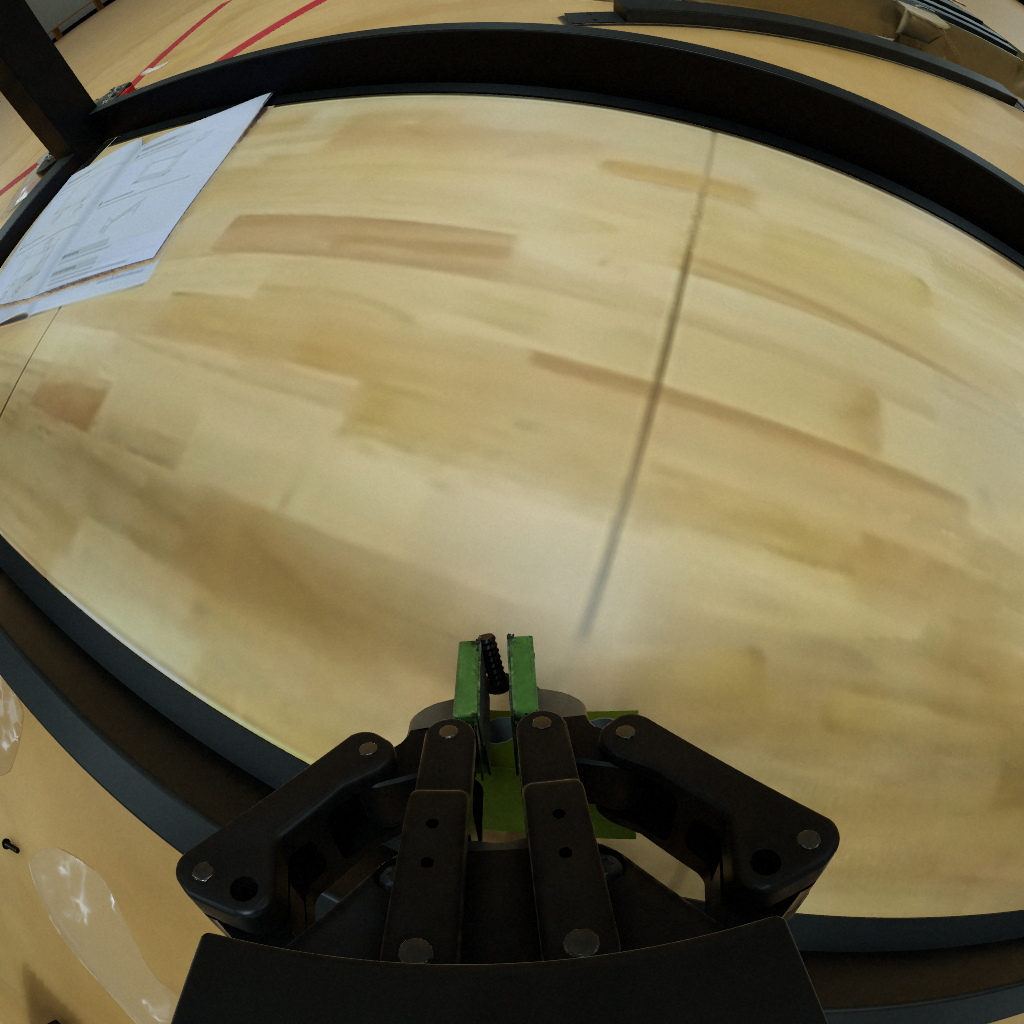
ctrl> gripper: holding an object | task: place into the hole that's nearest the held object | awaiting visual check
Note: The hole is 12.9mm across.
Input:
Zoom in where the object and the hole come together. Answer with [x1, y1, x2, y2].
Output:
[430, 620, 600, 790]
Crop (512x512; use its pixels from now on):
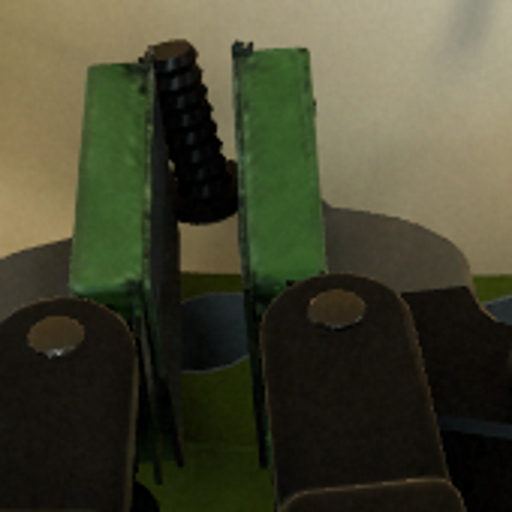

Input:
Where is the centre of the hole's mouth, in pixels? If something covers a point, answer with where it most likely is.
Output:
(208, 331)

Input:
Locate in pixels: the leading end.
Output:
(212, 212)

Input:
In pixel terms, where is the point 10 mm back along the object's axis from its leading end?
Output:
(189, 130)

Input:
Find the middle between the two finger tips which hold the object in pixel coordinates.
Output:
(202, 138)

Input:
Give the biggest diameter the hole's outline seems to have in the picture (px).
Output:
119

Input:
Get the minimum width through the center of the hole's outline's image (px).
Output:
71

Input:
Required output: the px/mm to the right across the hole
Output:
9.4

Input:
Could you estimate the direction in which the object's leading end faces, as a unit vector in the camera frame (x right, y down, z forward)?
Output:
[0.23, 0.96, 0.15]

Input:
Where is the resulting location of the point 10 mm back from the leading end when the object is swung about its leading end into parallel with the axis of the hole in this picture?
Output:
(192, 135)

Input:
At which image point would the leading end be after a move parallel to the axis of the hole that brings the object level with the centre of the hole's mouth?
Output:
(234, 293)

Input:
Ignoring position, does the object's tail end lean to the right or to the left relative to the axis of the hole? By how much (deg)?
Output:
0.7° left

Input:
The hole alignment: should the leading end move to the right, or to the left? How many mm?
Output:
3.7 mm left

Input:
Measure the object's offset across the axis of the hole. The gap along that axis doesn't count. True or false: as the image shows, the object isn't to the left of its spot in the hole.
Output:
True

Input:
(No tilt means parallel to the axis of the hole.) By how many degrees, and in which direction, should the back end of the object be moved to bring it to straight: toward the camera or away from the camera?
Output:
6.4°, toward the camera

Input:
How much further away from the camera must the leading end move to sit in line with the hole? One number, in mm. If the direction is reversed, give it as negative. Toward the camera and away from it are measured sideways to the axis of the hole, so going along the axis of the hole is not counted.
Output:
-5.5

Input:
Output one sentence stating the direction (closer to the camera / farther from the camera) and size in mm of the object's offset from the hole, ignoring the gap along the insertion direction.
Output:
The object is 5.5 mm farther from the camera.
